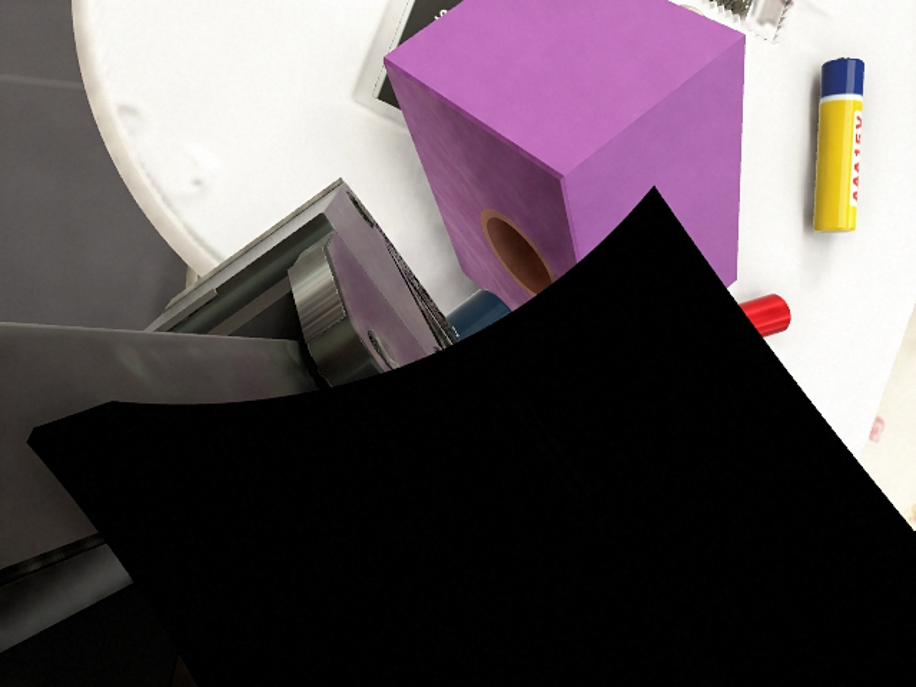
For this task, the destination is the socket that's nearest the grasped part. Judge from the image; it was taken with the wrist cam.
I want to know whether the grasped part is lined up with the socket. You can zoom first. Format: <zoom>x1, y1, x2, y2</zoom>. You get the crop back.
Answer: <zoom>440, 190, 660, 410</zoom>
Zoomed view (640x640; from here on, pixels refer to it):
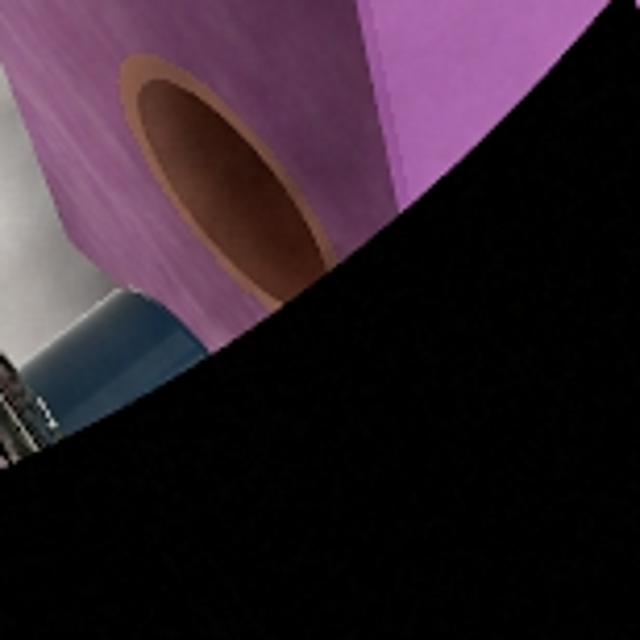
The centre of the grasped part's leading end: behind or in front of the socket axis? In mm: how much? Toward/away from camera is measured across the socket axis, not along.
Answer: Behind, 1.2 mm
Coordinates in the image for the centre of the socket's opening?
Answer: [232, 198]
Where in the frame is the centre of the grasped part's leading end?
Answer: [192, 369]
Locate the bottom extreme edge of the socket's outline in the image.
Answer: [322, 311]
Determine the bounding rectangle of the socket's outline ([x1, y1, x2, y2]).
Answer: [138, 78, 330, 313]
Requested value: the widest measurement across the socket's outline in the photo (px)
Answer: 289 px
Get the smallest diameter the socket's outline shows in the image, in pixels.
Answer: 92 px
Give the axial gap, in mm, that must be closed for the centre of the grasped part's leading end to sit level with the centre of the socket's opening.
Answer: 8.8 mm
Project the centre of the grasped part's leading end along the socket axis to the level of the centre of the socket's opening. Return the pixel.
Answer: [294, 286]
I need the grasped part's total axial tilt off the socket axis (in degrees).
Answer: 1°
